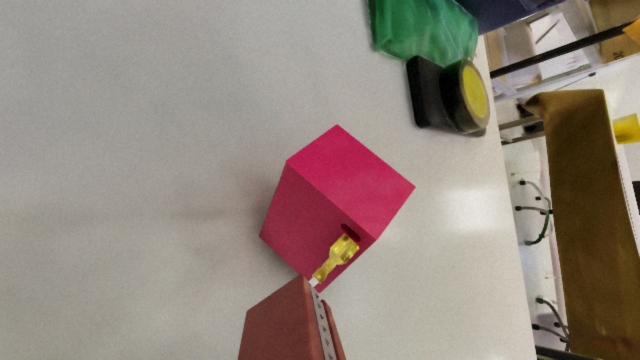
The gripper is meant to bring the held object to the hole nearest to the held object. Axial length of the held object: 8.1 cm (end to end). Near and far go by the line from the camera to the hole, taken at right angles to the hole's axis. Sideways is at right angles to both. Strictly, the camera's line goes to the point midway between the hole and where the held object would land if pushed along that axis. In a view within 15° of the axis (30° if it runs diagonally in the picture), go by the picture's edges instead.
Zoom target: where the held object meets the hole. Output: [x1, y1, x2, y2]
[290, 200, 390, 300]
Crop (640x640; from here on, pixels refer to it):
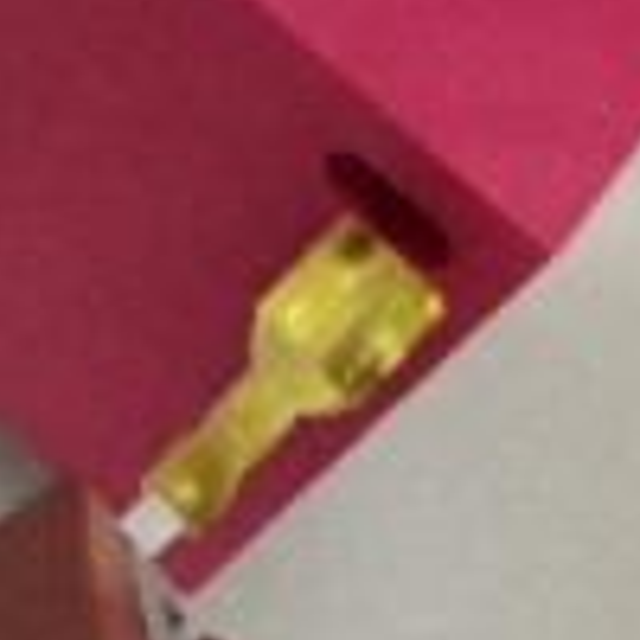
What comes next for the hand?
Swing the held object's tail end 10° toward the viewer, pivoting on its leading end. Move the held object 2 mm to the left. Then slide it straight in.
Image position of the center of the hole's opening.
(387, 209)
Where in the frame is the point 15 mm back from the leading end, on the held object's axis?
(220, 467)
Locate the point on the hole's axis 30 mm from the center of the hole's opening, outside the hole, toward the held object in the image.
(31, 634)
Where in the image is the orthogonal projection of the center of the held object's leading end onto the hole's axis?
(370, 229)
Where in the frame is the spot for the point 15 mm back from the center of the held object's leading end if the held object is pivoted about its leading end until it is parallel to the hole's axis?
(237, 453)
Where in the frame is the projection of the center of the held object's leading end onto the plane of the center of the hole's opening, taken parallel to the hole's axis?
(415, 234)
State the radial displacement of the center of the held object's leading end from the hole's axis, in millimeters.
2
